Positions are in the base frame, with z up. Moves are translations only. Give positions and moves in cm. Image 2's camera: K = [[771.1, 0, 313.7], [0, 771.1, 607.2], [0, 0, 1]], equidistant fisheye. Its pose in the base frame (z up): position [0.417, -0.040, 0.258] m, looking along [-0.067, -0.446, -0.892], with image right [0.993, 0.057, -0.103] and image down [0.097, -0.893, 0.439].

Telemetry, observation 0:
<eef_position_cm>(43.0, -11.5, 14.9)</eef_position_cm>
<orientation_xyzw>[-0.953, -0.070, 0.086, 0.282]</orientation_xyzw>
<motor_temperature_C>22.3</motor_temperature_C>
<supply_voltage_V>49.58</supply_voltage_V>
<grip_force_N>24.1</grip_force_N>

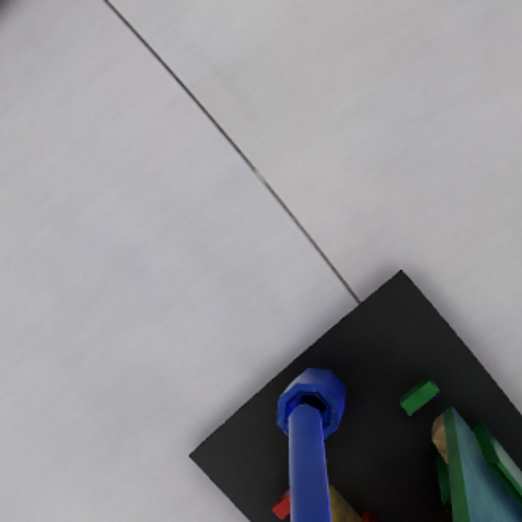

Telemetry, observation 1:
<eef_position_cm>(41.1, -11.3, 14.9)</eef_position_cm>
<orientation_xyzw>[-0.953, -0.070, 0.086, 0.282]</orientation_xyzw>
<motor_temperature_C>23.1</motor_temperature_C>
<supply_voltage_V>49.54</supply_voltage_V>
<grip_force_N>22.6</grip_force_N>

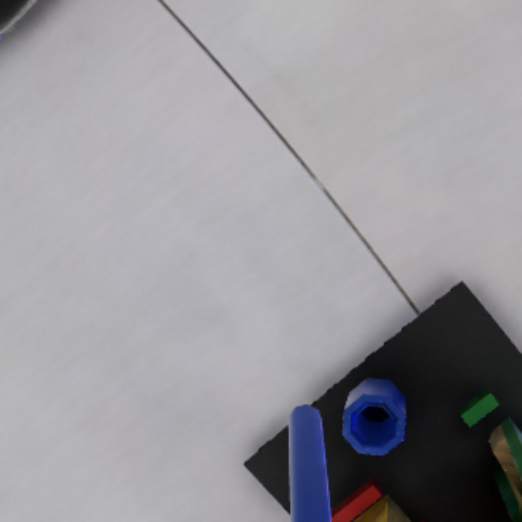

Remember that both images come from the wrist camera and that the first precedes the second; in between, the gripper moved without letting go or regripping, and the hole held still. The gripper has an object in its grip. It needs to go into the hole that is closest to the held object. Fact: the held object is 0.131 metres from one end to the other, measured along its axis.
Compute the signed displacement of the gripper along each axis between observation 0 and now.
(-1.9, 0.2, 0.0)
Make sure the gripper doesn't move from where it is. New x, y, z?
(41.1, -11.3, 14.9)
